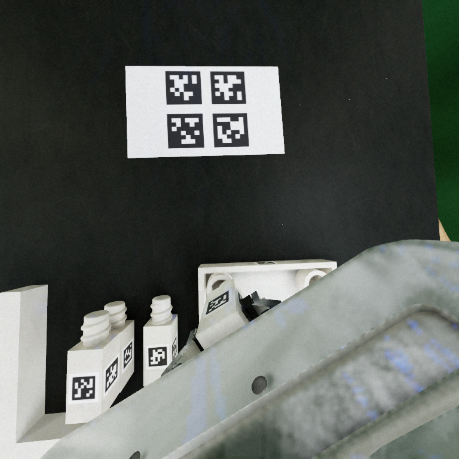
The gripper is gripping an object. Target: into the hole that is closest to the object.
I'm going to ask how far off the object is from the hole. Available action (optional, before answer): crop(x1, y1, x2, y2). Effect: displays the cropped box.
crop(190, 260, 290, 360)
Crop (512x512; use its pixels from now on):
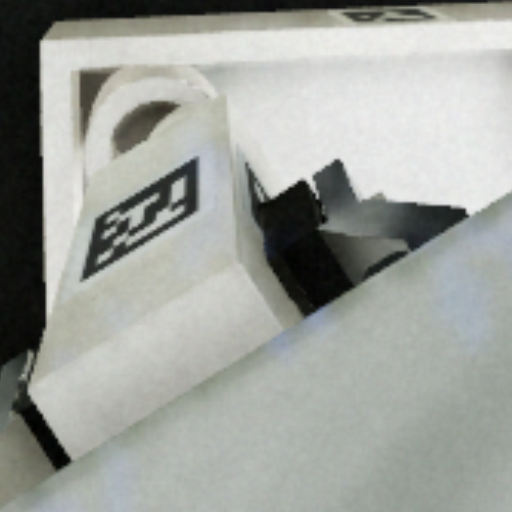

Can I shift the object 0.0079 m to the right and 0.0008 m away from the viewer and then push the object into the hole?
Not yet. That move goes the wrong way. Swing the object's rear end 4° to the right and 6° toward the viewer, pivoting on its leading end. Move the object 0.0079 m to the left and 0.0008 m away from the viewer. Then slide it straight in.
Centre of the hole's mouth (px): (163, 153)
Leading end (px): (199, 147)
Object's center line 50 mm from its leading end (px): (198, 267)
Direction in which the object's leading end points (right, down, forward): [0.00, -0.05, 1.00]
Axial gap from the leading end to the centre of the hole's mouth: 0.0027 m
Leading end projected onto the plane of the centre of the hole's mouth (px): (198, 143)
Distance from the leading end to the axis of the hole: 0.0079 m
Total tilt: 7°
